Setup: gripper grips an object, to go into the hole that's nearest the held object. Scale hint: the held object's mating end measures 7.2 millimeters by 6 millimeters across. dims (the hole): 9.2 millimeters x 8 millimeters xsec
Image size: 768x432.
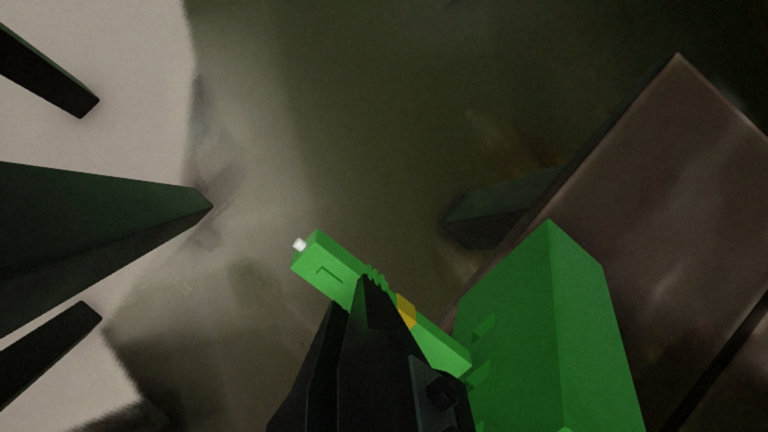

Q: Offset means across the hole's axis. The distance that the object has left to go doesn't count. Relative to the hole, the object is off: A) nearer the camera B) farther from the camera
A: B
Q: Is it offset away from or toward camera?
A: Away
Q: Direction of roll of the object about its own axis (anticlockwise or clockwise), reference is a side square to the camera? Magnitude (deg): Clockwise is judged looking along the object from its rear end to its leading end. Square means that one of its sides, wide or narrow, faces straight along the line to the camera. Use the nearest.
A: Clockwise, 26°
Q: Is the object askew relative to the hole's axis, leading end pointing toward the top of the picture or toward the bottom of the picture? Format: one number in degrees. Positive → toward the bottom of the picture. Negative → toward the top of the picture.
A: -3
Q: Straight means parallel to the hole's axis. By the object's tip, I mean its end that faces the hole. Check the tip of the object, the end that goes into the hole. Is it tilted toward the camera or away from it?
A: Away from it
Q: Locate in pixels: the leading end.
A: [461, 367]
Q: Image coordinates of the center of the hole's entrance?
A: [476, 377]
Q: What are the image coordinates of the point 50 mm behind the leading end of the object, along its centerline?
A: [303, 247]
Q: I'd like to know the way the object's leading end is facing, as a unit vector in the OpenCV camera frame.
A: [0.74, 0.60, 0.30]
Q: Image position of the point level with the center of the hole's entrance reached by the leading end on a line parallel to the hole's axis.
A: [473, 377]
